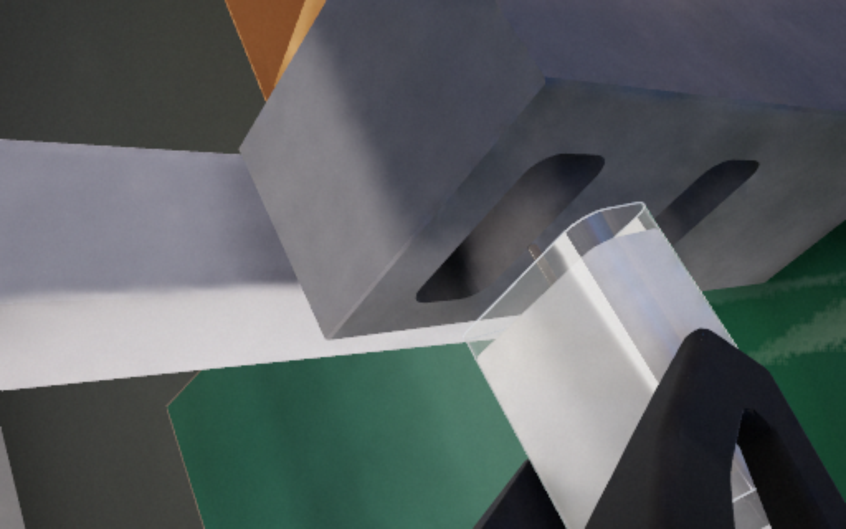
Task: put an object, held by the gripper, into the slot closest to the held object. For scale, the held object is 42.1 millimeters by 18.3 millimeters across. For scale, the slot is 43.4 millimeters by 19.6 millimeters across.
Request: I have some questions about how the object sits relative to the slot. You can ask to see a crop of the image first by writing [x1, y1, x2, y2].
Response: [240, 10, 730, 500]
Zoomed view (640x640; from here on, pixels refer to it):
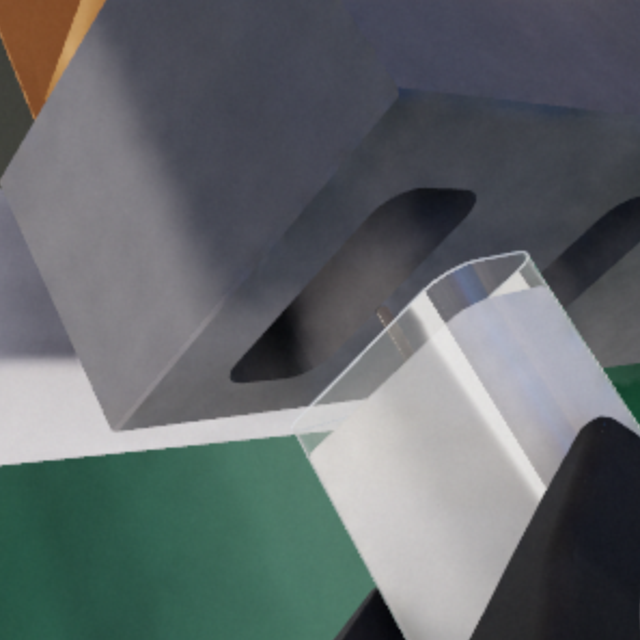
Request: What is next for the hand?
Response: Swing the object's tail end 4° nearer to the camera, pivoting on its leading end. Roll it 7° clockwise, as seen from its tail end. Move the object 0.27 cm to the left and 0.12 cm further from the camera. Then slide it straight in.
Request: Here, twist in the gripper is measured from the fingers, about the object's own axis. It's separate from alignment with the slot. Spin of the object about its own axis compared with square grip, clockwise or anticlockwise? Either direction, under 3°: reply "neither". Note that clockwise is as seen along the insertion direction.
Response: anticlockwise
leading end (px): [380, 308]
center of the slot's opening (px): [348, 292]
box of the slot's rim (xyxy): [230, 188, 476, 382]
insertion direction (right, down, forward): [-0.42, -0.81, 0.41]
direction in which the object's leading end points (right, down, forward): [-0.45, -0.83, 0.34]
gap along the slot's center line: 0.50 cm
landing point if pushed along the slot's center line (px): [363, 279]
